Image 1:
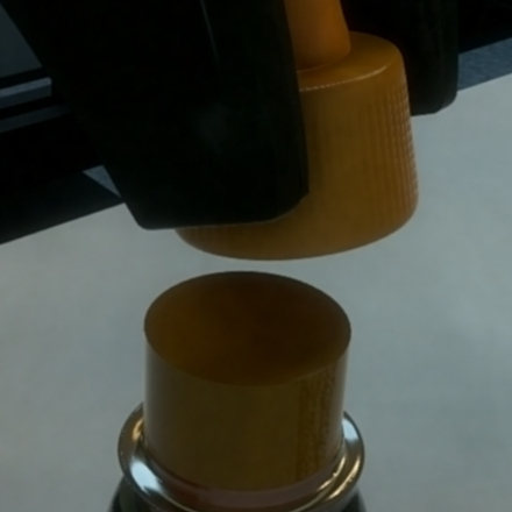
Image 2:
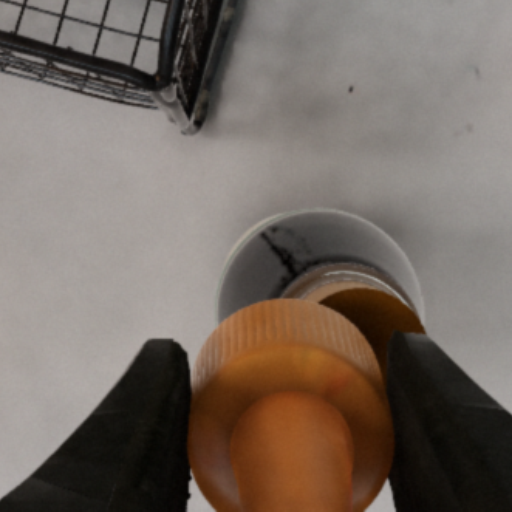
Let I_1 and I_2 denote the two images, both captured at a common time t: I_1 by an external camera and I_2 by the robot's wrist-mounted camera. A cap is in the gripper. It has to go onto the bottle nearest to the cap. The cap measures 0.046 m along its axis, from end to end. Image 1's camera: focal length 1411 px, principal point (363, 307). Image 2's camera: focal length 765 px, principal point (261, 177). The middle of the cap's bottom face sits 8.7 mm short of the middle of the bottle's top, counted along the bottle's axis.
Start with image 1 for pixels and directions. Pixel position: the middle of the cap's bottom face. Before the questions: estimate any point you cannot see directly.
(295, 211)
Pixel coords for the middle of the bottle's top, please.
(248, 325)
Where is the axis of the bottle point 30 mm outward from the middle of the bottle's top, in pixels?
(259, 99)
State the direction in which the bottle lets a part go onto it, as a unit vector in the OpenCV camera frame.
[-0.08, 0.84, 0.54]
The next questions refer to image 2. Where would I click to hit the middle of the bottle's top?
(361, 359)
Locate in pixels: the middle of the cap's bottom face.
(285, 388)
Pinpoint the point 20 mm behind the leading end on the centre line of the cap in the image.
(291, 447)
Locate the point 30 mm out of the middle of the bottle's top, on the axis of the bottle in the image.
(395, 397)
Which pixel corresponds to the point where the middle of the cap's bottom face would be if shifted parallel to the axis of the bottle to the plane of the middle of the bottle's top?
(282, 377)
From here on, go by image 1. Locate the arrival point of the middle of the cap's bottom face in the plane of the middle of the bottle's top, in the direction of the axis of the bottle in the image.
(291, 270)
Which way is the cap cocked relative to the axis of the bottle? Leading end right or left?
right
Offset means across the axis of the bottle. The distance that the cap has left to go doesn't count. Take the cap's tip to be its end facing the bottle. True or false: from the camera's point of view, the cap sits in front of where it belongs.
False
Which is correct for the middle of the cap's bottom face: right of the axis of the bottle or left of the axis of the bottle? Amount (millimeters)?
5 mm right
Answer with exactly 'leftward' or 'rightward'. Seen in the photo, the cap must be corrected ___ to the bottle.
leftward
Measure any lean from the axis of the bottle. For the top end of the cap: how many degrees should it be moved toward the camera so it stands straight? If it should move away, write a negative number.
+7°
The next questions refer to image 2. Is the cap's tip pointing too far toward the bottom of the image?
No
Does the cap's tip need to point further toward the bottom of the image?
Yes
